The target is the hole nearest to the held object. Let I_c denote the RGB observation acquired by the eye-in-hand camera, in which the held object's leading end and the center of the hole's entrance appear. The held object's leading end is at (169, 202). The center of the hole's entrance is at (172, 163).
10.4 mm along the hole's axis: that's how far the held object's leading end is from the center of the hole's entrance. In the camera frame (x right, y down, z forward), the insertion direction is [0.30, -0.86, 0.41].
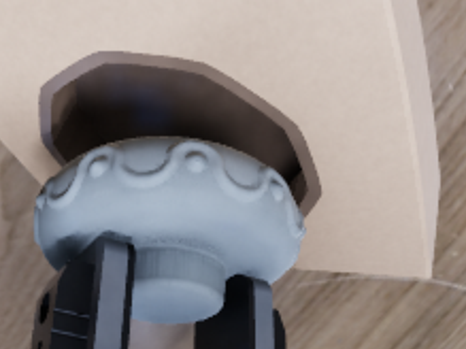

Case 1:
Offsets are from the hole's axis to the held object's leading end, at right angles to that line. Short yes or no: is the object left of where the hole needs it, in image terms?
No
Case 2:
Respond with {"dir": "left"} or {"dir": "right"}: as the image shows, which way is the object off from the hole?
{"dir": "right"}
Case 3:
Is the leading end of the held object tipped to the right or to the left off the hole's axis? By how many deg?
16.0° left
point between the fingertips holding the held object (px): (168, 300)
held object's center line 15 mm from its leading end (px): (167, 259)
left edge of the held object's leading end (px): (52, 187)
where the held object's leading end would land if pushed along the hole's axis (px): (182, 168)
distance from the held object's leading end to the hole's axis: 3 mm
